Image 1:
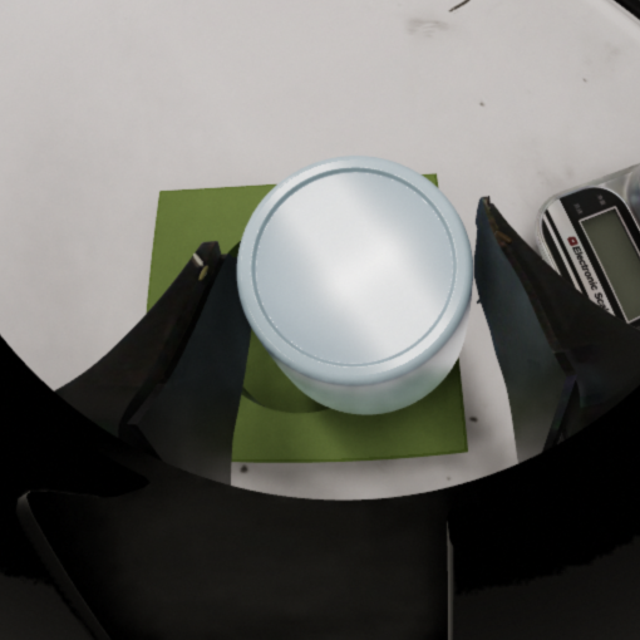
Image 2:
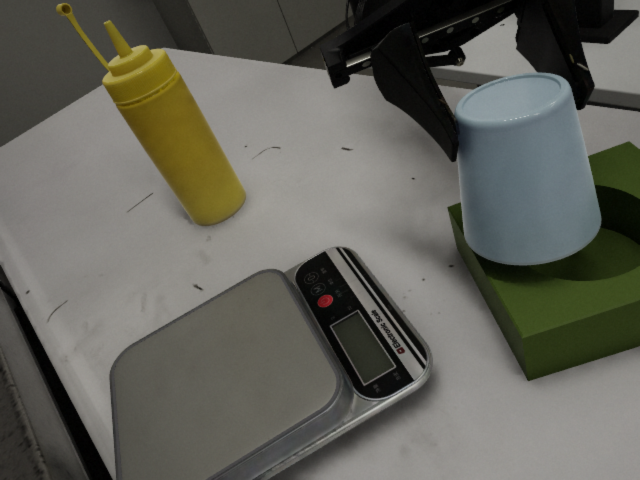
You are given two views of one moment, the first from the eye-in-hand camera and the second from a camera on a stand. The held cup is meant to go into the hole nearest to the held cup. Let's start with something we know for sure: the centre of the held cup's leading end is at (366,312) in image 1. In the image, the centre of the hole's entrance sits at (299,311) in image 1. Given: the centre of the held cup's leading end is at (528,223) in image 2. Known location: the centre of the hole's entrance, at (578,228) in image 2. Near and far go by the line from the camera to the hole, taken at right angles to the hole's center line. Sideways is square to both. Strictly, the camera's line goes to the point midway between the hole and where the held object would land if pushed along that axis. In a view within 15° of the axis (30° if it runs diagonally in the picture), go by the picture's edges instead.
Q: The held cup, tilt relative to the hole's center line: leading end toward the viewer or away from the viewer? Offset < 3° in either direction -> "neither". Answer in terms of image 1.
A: Away
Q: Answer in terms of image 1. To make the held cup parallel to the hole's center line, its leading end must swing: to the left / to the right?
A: Left
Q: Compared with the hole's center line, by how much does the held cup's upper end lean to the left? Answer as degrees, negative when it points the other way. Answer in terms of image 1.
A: +2
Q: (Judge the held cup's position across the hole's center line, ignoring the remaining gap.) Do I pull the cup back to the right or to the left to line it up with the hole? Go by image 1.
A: left
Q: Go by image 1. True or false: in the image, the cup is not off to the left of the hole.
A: True
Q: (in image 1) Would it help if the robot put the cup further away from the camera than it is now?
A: Yes
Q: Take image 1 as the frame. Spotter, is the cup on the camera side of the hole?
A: Yes
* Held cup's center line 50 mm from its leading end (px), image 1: (359,287)
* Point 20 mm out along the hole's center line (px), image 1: (291,296)
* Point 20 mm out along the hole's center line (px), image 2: (578,203)
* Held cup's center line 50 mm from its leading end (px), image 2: (517,149)
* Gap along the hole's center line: 13 mm
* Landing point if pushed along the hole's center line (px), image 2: (530,238)
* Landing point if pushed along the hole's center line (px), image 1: (367,320)
